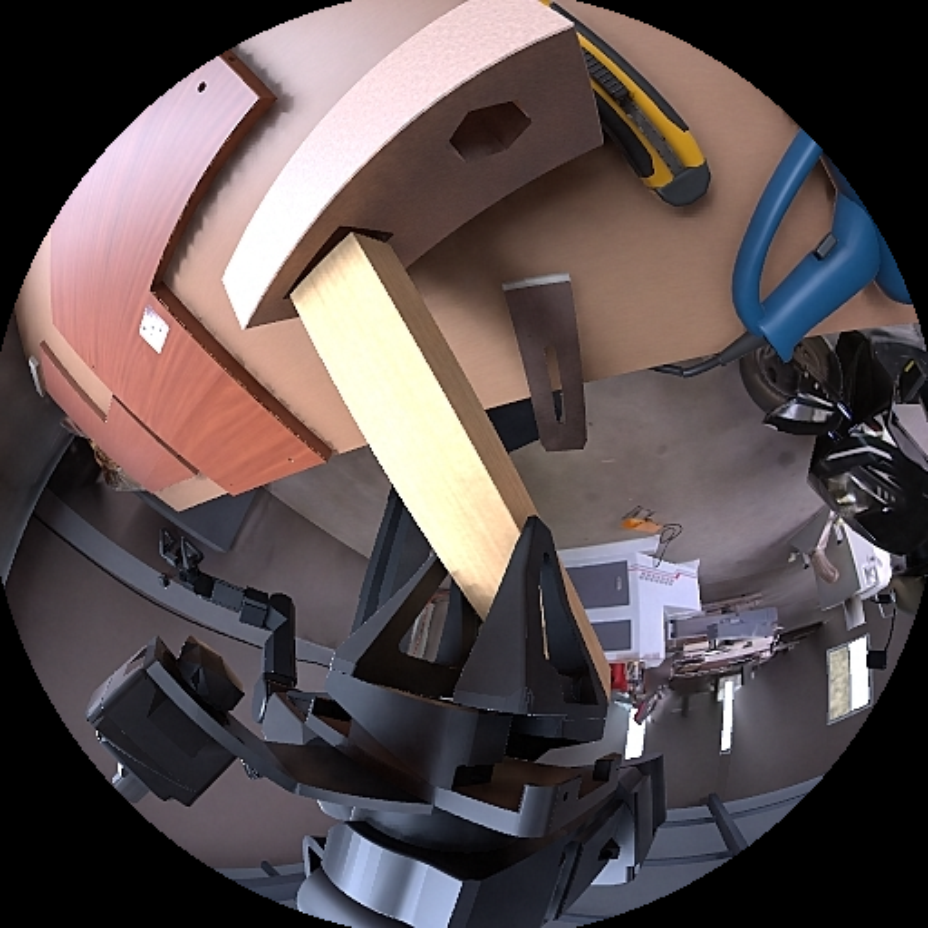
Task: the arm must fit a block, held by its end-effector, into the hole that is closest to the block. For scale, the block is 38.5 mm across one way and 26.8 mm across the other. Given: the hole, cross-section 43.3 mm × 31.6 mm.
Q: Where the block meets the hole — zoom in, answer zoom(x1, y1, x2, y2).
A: zoom(120, 240, 580, 700)
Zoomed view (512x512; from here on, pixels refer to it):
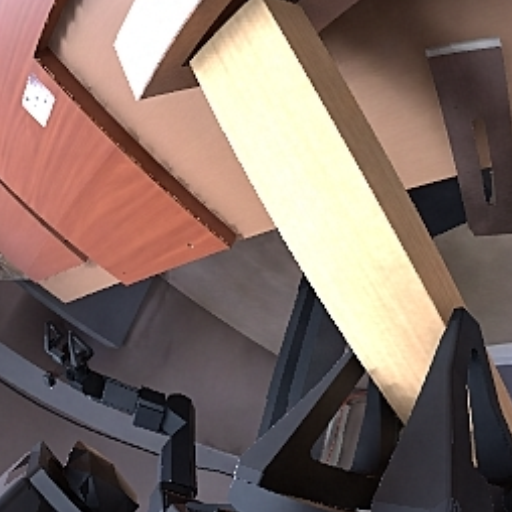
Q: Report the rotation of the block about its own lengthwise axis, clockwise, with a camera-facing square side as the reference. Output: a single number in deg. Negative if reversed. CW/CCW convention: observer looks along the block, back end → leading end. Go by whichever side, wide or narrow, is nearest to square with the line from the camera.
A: -30
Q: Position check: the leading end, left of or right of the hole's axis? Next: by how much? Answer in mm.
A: right, 0.2 mm
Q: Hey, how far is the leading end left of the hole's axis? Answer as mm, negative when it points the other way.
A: -0.2
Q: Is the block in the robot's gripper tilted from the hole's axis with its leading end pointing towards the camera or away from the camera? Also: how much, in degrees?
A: away, 1°
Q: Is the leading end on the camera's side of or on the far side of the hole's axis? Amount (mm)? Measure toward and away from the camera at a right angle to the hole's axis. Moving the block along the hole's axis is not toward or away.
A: far side, 2.2 mm
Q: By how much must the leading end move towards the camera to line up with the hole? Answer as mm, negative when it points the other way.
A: 2.2
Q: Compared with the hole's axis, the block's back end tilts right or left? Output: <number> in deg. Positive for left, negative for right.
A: 0
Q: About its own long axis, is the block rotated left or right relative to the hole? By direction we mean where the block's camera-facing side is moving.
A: right
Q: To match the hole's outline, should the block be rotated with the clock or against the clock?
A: against
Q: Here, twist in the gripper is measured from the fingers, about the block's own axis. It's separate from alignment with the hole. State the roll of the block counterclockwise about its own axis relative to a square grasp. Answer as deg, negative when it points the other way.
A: -9
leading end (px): (244, 31)
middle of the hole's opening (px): (241, 27)
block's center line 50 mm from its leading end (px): (304, 141)
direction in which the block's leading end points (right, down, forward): [-0.48, -0.85, -0.20]
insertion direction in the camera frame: [-0.48, -0.85, -0.22]
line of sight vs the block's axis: 61°
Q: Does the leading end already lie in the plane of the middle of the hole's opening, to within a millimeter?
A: yes
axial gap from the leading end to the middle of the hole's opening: 0.6 mm
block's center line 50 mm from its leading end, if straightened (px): (304, 141)
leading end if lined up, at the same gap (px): (242, 29)
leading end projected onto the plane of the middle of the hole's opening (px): (243, 29)
